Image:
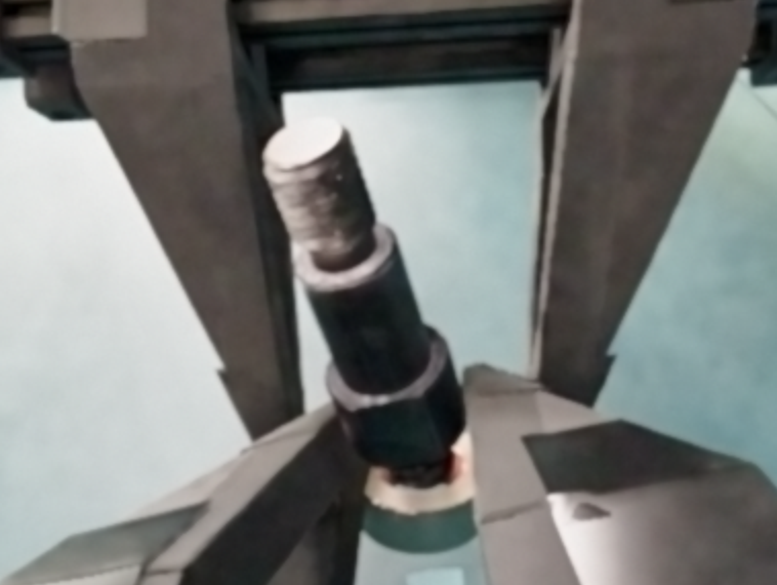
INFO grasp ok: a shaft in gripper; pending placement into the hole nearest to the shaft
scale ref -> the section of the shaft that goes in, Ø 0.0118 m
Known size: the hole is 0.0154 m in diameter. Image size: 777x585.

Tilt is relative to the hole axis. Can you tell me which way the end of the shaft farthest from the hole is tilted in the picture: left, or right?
Left
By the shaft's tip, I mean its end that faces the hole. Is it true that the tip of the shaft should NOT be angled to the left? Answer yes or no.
no
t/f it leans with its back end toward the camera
true
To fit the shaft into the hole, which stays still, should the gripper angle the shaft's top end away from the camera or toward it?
Angle the top end 12 degrees away from the camera.
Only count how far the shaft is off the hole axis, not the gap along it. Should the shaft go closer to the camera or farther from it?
Farther
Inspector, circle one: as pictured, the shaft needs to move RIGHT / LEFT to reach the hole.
Left
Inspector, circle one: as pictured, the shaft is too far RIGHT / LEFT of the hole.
Right
